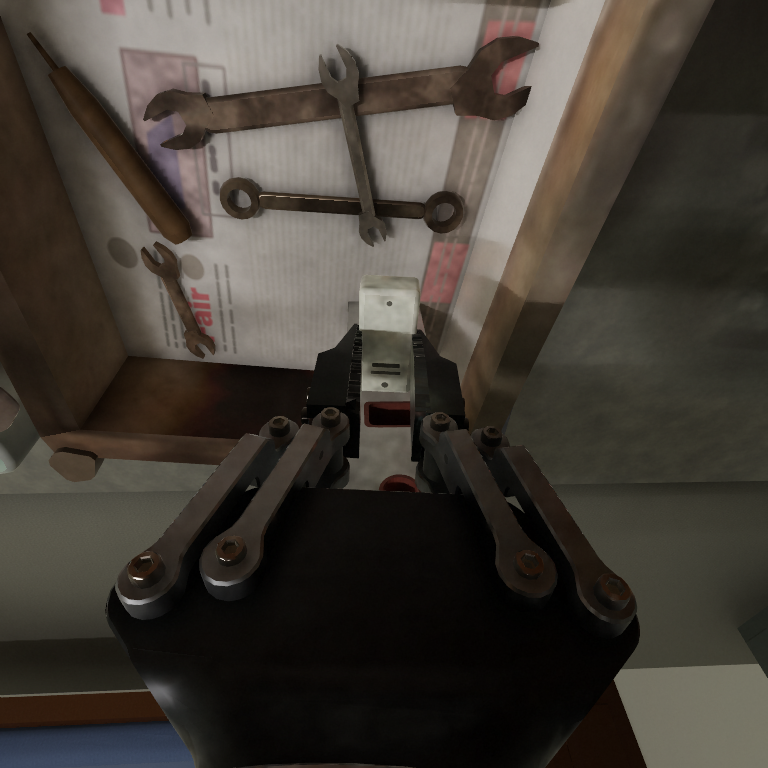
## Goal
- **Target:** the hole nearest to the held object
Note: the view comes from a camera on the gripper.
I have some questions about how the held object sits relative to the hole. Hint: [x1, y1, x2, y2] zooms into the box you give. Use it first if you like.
[260, 270, 500, 510]
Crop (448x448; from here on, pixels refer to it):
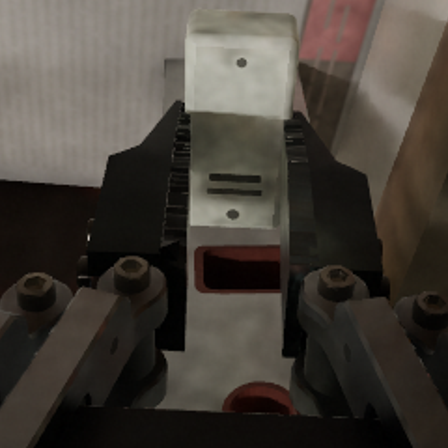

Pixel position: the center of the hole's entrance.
[249, 268]

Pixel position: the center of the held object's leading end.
[232, 212]

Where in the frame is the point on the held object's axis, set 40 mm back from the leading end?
[241, 58]

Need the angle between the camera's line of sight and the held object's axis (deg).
50 degrees

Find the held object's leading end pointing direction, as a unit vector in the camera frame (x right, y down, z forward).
[-0.04, 0.77, 0.64]

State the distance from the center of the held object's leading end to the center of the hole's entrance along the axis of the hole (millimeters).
23.6 mm

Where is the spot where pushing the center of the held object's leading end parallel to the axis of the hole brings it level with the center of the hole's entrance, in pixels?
[228, 284]

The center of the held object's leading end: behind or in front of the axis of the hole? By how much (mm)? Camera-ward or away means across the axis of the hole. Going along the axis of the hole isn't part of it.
In front, 6.0 mm

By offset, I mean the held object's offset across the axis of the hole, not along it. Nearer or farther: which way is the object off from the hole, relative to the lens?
Nearer

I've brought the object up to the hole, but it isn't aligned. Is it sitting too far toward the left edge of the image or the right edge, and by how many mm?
The left edge, 4.8 mm

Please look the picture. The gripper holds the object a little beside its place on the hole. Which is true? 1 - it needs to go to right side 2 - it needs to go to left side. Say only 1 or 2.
1

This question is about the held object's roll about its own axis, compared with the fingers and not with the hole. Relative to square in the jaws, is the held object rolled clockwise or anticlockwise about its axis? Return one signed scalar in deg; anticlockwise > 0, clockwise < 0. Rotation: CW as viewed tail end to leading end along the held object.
+1

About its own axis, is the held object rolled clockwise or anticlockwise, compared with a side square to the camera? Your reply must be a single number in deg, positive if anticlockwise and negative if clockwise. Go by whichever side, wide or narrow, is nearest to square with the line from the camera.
+1

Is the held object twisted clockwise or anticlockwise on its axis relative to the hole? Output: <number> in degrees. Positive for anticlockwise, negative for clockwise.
-4
